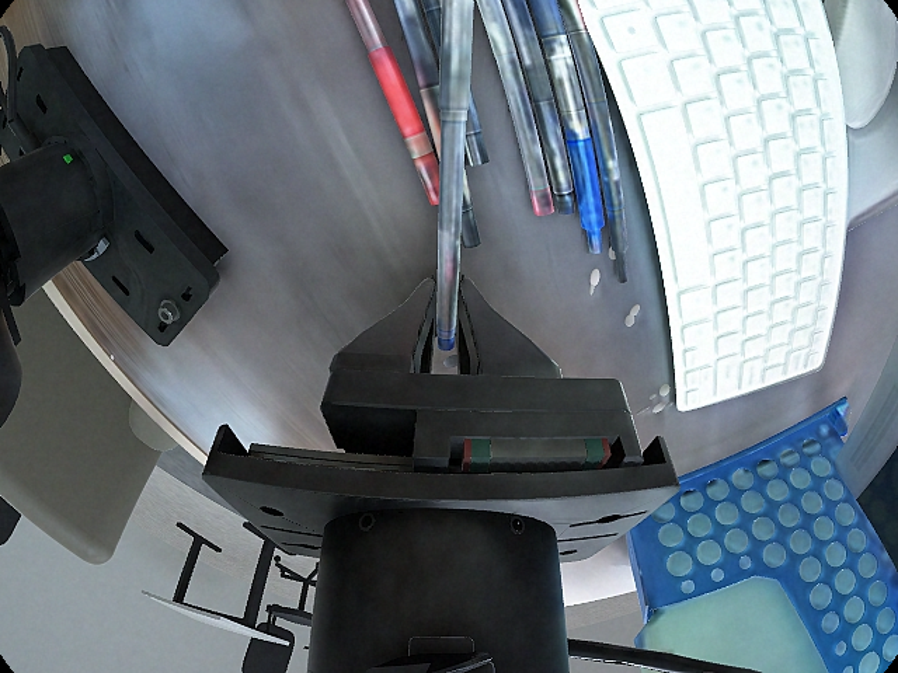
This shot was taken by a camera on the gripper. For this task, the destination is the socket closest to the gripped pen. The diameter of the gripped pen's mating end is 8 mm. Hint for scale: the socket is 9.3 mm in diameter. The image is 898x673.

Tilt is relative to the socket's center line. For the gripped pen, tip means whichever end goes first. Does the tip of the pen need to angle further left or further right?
Further right
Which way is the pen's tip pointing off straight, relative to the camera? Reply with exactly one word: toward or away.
away
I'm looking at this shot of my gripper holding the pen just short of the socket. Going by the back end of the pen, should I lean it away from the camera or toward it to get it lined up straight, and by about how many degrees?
Away from the camera, 5°
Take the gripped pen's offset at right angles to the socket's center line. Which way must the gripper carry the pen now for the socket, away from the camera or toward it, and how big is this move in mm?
Away from the camera, 2.5 mm.
